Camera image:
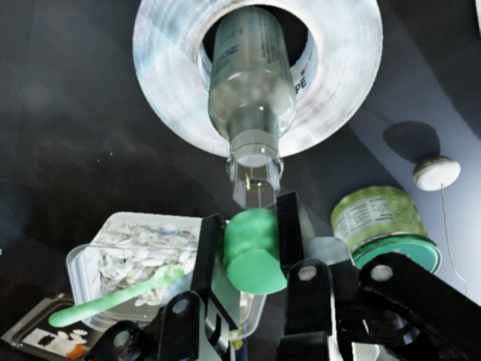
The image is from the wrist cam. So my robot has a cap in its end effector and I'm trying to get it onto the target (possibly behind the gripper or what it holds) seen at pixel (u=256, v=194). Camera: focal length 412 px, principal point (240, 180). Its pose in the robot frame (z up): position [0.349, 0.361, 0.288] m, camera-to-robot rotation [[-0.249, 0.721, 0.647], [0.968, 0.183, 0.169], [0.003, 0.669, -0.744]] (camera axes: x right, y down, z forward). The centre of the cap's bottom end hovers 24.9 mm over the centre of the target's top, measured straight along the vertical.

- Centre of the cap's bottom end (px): (258, 233)
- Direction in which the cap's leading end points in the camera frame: [0.00, -0.59, 0.80]
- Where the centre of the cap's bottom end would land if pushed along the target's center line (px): (256, 188)
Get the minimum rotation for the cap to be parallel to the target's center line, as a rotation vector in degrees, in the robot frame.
[-2, 5, 0]
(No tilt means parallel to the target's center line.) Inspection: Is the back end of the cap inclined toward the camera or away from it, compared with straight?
The back end is inclined 6° toward the camera.
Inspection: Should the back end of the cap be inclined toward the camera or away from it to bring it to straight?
The back end should be inclined 6° away from the camera.
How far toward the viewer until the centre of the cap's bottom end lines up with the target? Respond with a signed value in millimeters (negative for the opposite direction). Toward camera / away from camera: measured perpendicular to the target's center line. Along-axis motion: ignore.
-3.6
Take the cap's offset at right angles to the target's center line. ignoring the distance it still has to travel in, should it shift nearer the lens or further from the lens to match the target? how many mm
further from the lens, 3.6 mm
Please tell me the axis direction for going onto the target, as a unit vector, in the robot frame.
[0.00, 0.00, -1.00]
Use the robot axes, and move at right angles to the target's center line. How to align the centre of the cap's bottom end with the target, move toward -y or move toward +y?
+y
